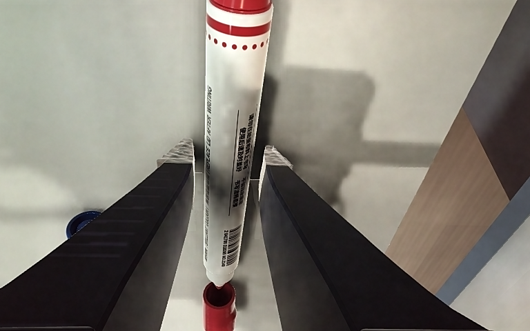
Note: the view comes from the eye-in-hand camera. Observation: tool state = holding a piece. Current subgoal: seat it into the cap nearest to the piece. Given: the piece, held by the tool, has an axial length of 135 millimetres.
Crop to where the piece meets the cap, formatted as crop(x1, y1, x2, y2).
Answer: crop(160, 231, 260, 331)
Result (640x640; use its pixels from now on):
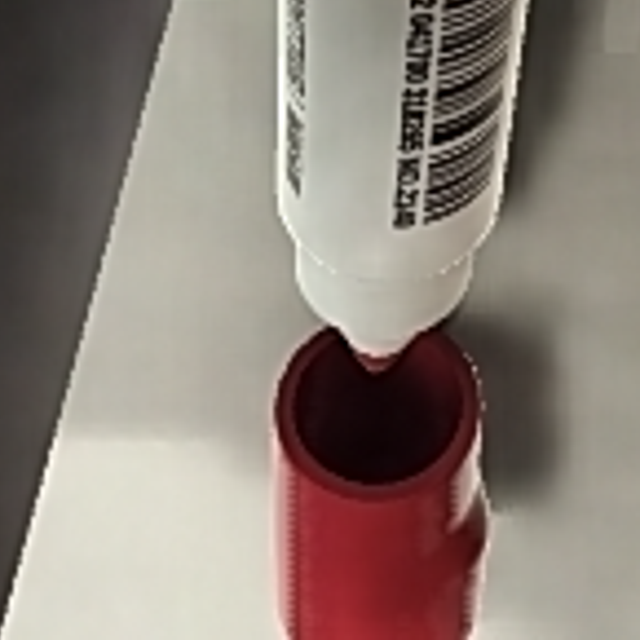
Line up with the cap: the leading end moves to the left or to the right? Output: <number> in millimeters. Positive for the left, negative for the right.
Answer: -0.3
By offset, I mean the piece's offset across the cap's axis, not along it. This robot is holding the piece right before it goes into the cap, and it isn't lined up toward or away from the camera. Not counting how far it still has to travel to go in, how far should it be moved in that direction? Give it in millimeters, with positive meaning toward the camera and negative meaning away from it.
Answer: +2.2 mm
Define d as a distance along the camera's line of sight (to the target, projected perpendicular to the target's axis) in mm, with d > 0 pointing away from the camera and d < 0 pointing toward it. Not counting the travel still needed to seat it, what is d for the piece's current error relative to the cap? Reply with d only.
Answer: 2.2
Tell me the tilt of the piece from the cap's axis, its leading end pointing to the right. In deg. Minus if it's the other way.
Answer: -1
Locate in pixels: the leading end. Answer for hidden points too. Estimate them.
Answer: (376, 364)
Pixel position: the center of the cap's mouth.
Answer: (378, 404)
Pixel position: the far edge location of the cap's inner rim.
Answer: (382, 327)
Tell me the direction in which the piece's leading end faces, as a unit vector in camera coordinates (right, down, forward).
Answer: [-0.12, 0.72, 0.68]
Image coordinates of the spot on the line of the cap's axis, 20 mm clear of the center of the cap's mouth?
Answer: (385, 254)
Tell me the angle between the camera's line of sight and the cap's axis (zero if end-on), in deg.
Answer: 28
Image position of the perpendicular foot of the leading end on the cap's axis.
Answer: (378, 392)
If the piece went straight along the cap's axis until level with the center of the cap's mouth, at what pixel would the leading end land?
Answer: (375, 376)
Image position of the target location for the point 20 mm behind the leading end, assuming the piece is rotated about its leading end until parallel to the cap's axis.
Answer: (383, 211)
